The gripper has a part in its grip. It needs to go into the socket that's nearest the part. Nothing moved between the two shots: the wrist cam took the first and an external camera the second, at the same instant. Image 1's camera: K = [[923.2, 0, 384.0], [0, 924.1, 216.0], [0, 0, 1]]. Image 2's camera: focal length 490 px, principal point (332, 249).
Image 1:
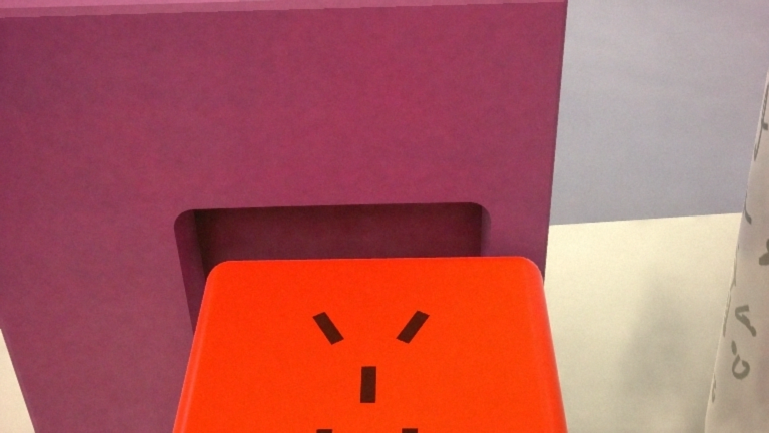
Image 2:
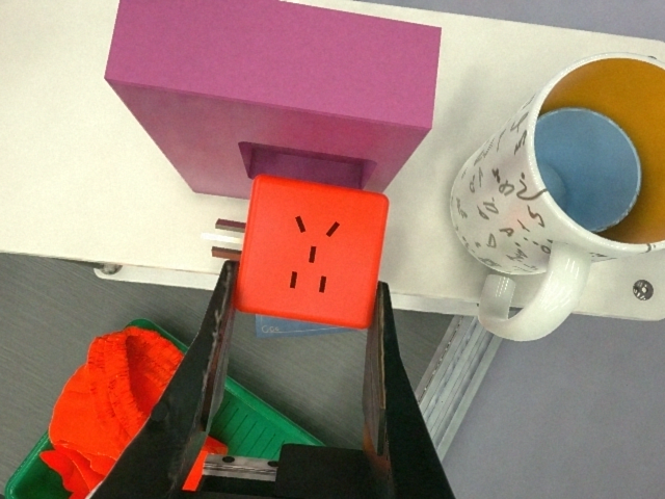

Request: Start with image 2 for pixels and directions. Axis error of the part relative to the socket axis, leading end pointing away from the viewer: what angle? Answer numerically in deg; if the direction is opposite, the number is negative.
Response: -7

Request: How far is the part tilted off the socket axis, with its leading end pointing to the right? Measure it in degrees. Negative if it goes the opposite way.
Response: +1

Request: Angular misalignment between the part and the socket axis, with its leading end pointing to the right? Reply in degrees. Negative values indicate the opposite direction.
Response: +1

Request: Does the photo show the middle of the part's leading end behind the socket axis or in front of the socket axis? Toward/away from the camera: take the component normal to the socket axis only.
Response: Behind

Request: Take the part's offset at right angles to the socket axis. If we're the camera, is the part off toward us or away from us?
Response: away from us

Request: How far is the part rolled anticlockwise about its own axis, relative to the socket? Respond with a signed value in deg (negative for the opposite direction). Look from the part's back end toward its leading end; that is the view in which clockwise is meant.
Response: 0

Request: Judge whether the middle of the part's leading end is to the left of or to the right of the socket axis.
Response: Right

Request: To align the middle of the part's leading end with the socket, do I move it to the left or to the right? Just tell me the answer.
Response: Left

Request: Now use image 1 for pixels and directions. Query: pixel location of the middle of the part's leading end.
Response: (379, 356)

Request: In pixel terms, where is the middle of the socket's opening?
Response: (339, 327)

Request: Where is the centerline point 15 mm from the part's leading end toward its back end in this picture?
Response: (377, 417)

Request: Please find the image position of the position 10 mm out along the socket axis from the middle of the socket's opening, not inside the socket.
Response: (337, 360)

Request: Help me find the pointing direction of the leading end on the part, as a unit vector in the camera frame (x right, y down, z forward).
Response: [0.01, -0.65, 0.76]

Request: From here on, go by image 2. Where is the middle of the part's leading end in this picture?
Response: (320, 190)

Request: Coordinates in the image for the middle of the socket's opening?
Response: (306, 171)

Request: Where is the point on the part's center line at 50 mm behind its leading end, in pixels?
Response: (305, 291)

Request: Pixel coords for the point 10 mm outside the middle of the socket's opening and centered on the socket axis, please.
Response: (303, 191)

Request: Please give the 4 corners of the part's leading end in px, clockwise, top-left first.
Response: (256, 171), (389, 193), (370, 205), (266, 189)

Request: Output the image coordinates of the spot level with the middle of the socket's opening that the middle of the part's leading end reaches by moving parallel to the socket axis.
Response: (323, 174)

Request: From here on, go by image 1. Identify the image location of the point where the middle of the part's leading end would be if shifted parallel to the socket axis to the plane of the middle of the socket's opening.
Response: (379, 329)

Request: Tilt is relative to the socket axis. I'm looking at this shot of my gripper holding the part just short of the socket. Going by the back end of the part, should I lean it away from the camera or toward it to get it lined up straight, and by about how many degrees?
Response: Toward the camera, 7°

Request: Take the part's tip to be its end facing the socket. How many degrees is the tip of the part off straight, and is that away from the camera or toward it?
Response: 7°, toward the camera
